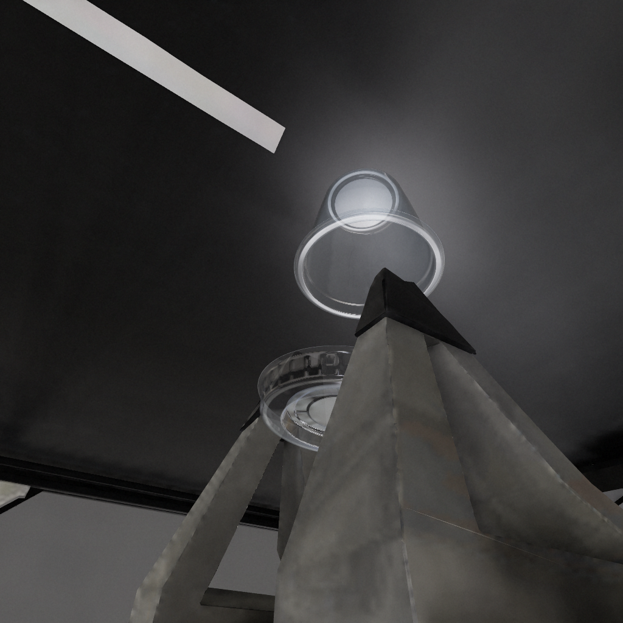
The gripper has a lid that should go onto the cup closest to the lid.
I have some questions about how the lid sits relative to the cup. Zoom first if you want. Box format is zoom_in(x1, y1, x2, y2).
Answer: zoom_in(130, 160, 510, 540)
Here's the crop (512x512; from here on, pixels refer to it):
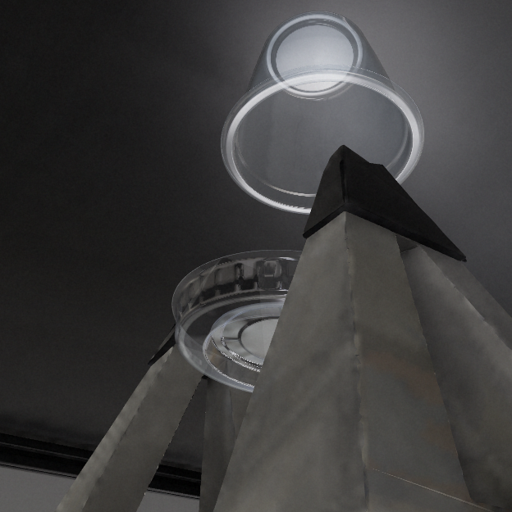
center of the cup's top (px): (320, 153)
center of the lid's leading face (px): (288, 320)
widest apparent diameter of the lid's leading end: 239 px
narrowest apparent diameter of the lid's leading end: 120 px
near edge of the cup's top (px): (320, 68)
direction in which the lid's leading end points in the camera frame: [0.10, -0.74, 0.66]
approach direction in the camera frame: [0.05, -0.77, 0.64]
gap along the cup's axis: 32 mm
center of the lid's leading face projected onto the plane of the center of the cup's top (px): (287, 199)
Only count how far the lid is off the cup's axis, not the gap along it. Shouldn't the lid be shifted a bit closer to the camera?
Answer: Yes
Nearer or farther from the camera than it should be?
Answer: farther
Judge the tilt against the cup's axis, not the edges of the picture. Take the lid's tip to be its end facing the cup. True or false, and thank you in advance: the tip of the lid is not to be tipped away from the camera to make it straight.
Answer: True
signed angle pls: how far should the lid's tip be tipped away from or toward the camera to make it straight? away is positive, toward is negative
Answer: -2°
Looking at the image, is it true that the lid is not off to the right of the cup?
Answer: Yes
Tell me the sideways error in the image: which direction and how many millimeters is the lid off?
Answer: Left, 8 mm
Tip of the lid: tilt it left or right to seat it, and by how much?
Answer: Left by 3°
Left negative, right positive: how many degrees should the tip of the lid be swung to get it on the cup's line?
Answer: -3°
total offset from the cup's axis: 17 mm
